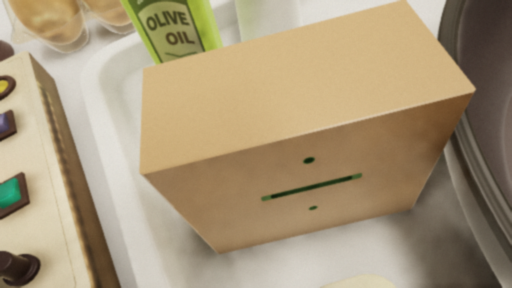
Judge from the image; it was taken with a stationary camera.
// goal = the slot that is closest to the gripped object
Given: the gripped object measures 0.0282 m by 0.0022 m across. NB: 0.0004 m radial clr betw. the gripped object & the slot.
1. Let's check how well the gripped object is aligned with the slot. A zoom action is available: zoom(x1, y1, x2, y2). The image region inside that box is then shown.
zoom(260, 118, 430, 288)
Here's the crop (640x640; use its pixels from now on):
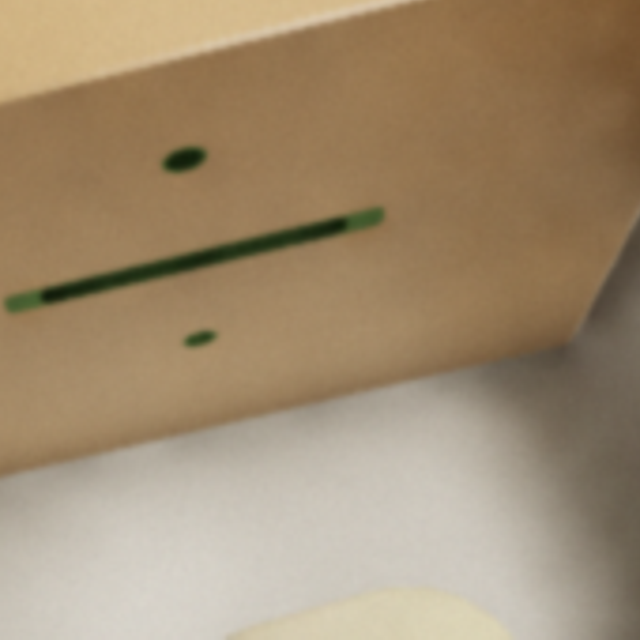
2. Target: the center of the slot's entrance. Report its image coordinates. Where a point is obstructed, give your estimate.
(193, 261)
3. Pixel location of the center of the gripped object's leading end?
(313, 609)
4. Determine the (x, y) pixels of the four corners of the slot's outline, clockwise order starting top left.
(39, 290), (348, 216), (346, 231), (43, 304)
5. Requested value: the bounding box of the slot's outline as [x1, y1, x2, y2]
[39, 216, 348, 304]
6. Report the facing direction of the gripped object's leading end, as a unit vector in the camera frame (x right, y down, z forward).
[-0.15, -0.73, 0.67]
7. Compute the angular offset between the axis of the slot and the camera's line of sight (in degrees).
64°
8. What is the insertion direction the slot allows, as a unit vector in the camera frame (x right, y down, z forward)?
[-0.17, -0.80, 0.58]
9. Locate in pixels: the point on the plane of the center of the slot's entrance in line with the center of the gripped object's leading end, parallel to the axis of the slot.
(207, 268)
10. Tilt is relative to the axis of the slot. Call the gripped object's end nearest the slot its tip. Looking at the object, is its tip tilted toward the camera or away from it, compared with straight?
away
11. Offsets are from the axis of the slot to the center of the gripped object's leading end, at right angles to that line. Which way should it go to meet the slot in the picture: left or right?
Left
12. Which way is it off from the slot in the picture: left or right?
Right
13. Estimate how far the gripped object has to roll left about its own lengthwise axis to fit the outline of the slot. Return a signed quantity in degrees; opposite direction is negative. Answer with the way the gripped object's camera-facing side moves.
-11
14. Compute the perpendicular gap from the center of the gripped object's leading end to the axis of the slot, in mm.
2.6 mm
